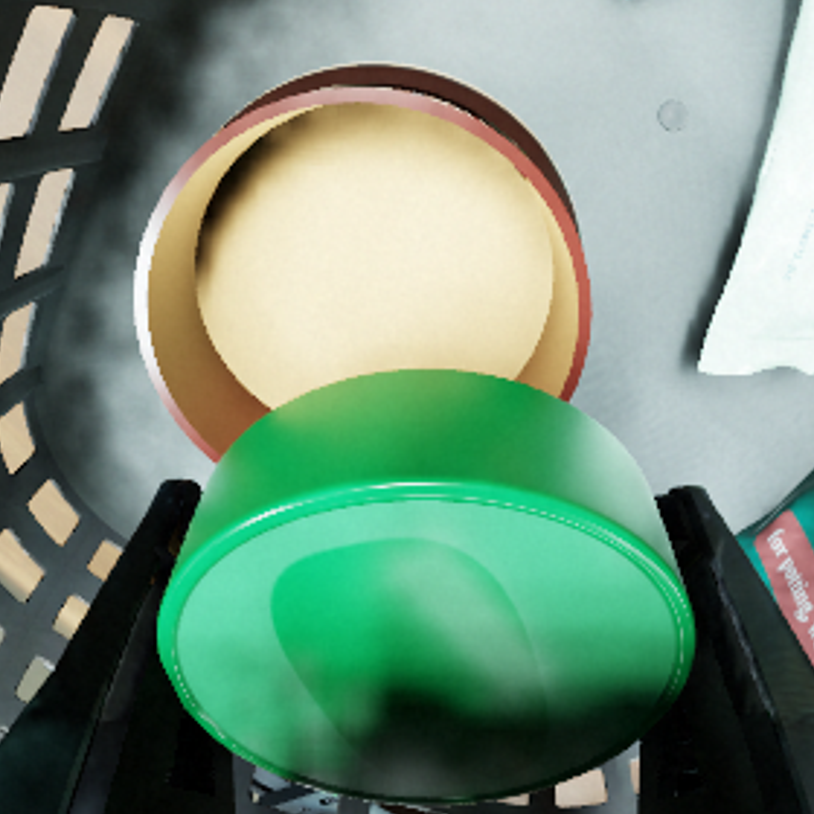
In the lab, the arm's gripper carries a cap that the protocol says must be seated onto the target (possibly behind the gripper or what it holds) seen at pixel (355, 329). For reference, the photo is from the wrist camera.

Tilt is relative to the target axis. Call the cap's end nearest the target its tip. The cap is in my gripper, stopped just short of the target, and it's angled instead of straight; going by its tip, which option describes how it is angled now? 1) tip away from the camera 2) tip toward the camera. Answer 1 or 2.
2

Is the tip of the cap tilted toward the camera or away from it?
toward

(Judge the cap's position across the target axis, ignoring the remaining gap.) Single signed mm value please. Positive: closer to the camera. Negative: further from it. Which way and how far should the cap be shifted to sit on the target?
33.6

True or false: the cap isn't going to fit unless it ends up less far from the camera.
True

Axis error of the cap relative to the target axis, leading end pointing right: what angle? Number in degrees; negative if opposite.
-1
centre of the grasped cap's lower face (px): (427, 578)
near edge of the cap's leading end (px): (461, 369)
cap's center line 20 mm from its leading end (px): (425, 694)
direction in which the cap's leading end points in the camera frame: [0.02, -0.57, 0.82]
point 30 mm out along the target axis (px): (316, 458)
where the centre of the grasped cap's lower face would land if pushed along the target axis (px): (427, 547)
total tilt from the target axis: 3°
